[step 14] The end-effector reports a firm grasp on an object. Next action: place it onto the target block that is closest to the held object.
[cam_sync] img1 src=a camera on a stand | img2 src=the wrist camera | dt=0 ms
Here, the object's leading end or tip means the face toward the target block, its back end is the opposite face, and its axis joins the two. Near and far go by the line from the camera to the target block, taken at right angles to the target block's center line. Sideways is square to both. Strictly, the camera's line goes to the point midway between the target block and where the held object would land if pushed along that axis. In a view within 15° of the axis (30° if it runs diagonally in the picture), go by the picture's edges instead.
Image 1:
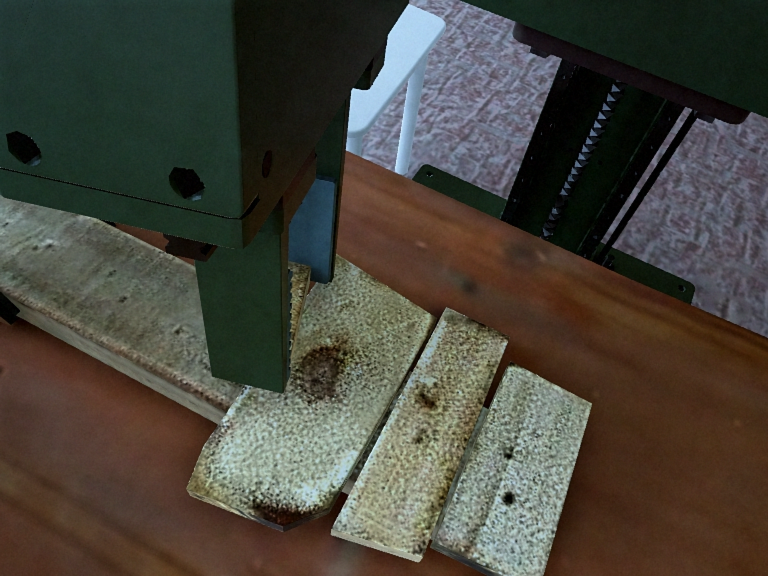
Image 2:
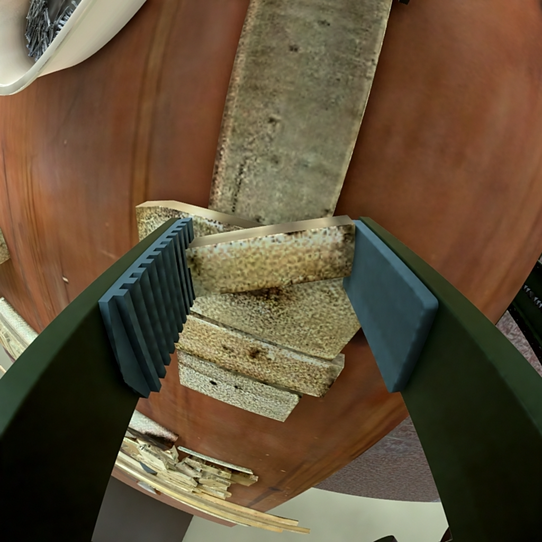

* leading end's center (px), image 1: (277, 321)
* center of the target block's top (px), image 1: (322, 381)
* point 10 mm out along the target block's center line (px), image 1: (322, 369)
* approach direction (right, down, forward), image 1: [-0.10, 0.57, 0.82]
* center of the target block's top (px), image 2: (243, 284)
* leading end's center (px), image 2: (269, 250)
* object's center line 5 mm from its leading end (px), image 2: (270, 257)
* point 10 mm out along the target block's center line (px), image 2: (234, 298)
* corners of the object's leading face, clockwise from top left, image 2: (187, 238), (346, 214), (348, 262), (201, 283)
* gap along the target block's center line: 10.4 mm
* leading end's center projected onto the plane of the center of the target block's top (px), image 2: (277, 238)
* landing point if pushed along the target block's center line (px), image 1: (278, 336)
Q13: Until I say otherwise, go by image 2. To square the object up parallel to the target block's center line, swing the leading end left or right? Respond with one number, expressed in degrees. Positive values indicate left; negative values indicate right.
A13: -12.5
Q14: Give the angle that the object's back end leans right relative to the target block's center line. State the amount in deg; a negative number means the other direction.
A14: 12.5
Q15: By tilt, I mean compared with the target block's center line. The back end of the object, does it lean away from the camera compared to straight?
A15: No
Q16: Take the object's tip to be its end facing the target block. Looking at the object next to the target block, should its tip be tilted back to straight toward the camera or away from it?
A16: Its tip should be tilted back toward the camera.
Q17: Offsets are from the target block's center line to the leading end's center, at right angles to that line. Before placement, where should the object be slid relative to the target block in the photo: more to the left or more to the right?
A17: It should be slid more to the left.
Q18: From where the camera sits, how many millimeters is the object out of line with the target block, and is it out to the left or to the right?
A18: 1.3 mm, to the right
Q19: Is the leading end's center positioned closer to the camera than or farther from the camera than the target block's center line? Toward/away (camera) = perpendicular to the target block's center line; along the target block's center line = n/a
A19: closer
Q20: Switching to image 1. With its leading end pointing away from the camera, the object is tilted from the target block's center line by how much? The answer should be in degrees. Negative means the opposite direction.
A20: -14.3
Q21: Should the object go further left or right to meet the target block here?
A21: right
